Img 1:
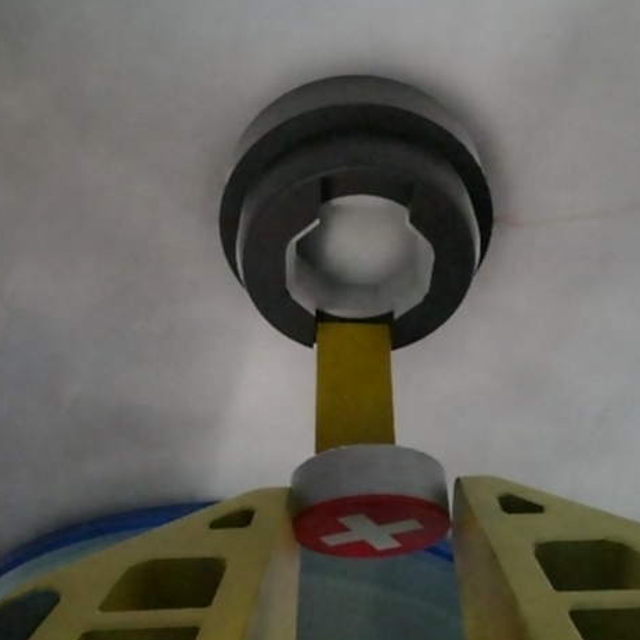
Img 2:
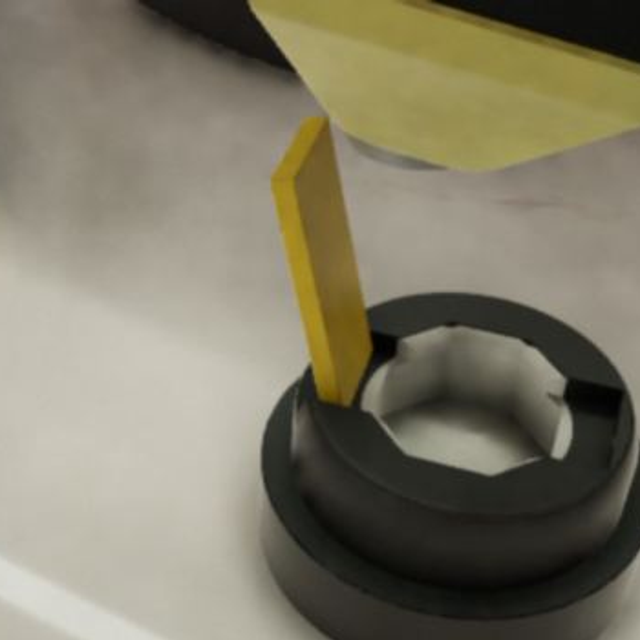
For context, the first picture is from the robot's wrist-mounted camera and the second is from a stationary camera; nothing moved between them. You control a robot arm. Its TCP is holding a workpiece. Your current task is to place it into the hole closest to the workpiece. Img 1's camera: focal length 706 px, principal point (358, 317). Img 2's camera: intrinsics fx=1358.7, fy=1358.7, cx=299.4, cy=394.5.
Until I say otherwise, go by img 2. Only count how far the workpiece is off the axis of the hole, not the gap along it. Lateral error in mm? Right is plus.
-9.8 mm

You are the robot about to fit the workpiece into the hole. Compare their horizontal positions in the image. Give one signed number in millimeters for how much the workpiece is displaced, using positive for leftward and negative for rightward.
+9.8 mm

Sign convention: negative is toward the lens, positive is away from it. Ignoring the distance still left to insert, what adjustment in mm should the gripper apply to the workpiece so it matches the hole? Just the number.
-0.7

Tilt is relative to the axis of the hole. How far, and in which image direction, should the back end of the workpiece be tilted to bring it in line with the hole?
13° to the right

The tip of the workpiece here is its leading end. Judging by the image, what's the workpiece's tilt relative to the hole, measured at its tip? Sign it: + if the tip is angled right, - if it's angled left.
13°

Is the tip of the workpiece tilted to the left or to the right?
The tip is tilted to the right.
